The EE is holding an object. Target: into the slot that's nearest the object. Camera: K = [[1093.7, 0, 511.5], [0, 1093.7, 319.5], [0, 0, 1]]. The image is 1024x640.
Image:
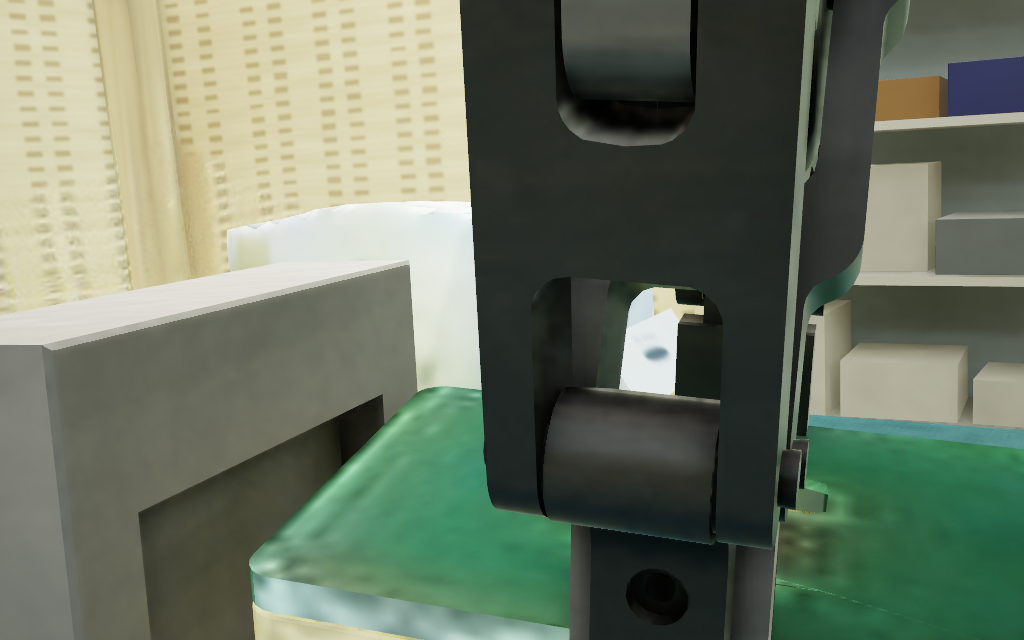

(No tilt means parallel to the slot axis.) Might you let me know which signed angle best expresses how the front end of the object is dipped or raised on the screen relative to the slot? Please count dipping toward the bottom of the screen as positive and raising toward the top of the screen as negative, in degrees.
-3°
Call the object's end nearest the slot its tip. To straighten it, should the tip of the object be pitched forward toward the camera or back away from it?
The tip should be pitched back away from the camera.
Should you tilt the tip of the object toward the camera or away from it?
away
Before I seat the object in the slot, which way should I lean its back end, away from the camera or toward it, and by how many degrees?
Toward the camera, by 5 degrees.
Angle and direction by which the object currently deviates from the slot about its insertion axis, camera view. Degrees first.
8° counterclockwise
